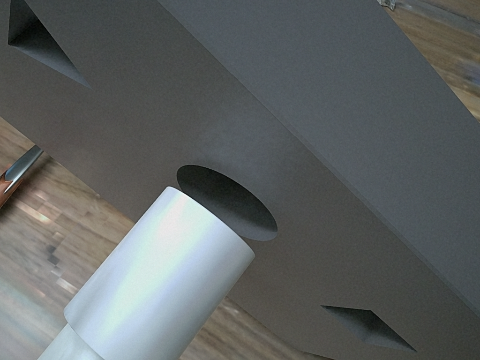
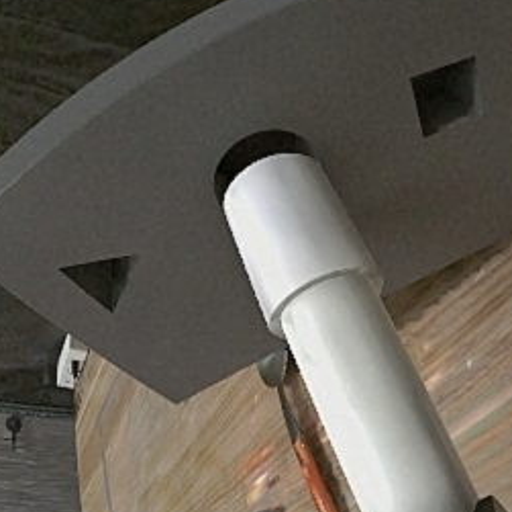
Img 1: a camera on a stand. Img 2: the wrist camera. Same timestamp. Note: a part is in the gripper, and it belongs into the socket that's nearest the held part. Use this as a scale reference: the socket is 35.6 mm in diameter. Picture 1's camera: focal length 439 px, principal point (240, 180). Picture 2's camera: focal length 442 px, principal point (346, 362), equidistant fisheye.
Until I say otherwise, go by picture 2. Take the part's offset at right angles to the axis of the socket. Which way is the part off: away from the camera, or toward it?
away

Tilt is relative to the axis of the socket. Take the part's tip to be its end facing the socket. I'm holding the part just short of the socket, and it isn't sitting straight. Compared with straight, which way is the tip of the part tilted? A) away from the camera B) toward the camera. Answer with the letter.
B

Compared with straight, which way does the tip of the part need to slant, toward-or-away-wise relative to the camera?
Away from the camera
